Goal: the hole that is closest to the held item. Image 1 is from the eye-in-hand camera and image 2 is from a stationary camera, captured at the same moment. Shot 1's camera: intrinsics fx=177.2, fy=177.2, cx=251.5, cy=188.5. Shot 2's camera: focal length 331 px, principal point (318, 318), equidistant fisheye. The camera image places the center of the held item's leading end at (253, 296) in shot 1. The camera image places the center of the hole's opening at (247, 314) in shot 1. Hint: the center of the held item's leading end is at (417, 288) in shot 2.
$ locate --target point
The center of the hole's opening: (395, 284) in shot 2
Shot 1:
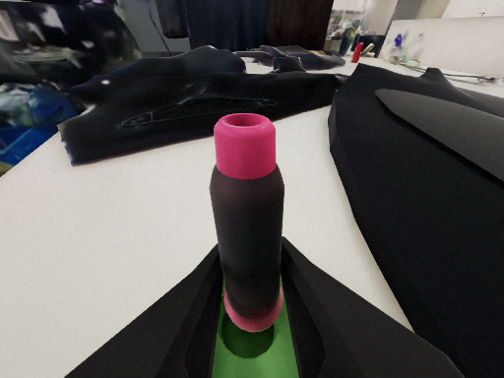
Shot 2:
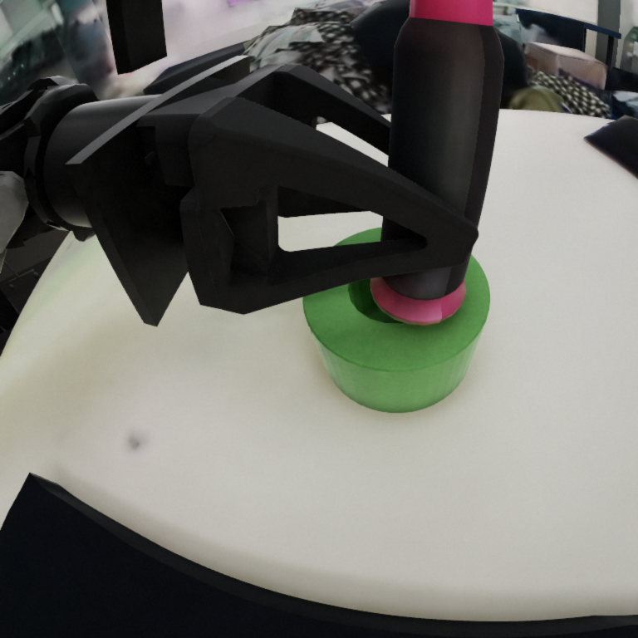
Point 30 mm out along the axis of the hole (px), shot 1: (248, 299)
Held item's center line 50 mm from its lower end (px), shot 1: (252, 255)
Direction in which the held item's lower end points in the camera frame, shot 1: [0.01, 0.80, 0.61]
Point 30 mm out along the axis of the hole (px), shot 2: (393, 232)
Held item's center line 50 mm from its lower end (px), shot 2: (431, 185)
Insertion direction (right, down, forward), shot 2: [0.20, 0.58, 0.79]
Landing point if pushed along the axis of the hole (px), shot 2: (417, 292)
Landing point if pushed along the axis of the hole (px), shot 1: (253, 297)
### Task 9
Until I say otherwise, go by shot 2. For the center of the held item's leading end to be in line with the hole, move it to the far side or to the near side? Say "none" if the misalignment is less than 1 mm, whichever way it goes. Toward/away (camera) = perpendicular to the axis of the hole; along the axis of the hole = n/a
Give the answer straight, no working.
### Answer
Far side
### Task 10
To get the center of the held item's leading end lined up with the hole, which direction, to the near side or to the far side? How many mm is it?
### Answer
Far side, 4 mm
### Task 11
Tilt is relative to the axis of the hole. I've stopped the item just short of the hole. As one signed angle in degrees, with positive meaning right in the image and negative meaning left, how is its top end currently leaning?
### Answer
5°
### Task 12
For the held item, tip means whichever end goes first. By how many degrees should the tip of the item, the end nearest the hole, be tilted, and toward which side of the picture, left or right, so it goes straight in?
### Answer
5° to the right
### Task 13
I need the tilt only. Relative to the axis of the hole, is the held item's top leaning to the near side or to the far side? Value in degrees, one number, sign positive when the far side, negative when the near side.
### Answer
1
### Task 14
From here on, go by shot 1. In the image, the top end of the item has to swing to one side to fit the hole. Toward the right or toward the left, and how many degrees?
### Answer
Toward the right, 2°
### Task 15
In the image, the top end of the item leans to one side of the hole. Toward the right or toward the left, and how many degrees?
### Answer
Toward the left, 2°
